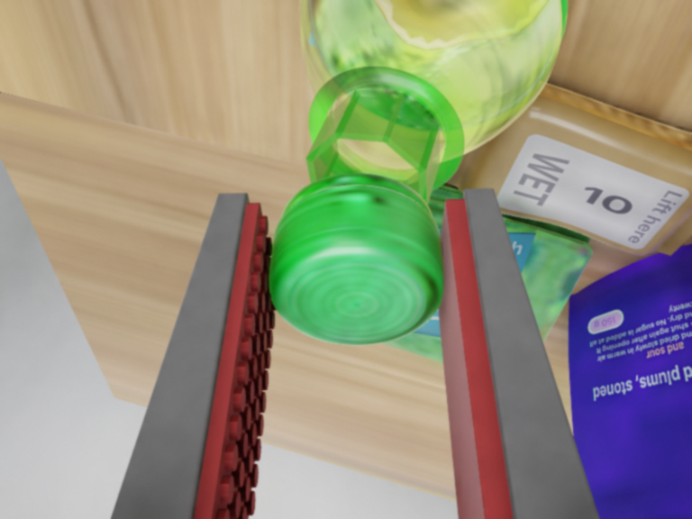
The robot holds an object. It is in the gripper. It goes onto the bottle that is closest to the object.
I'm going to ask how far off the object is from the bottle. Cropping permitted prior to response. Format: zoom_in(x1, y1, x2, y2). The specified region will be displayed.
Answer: zoom_in(210, 90, 460, 340)
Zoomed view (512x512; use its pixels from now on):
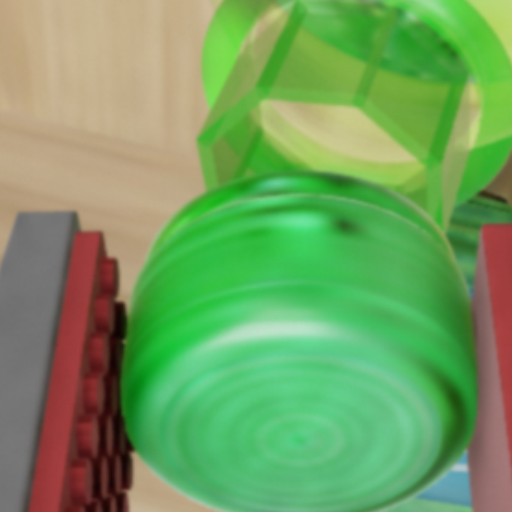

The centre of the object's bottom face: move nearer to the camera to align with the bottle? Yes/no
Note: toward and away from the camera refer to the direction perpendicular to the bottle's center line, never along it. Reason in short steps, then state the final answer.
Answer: Leading end at [299, 284], bottle at [320, 191]
Gap along the axis ≈ 9.0 mm
Pushed straight on, it lands at [325, 218]
Its miss has a component of 22.9 px further from the camera
Scale that way ≈ 7.73 px/mm
Offset = 22.9 / 7.73 = 3.0 mm
Answer: yes

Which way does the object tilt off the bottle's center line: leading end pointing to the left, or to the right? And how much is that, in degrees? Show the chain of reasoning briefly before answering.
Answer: Leading end at [299, 284]
10 mm back along its center line: [300, 371]
If it were straight, that would be at [268, 367]
The difference has a component of 30.9 px to the right
At about 11.81 px/mm, that's 30.9 / 11.81 = 2.6 mm
Its tail end leans asin(2.6 / 10) = 15° that way, so its leading end points to the left
Answer: left, 15°
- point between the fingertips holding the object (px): [299, 332]
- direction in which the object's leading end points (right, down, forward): [0.01, -0.76, 0.64]
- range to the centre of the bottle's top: 12.0 cm
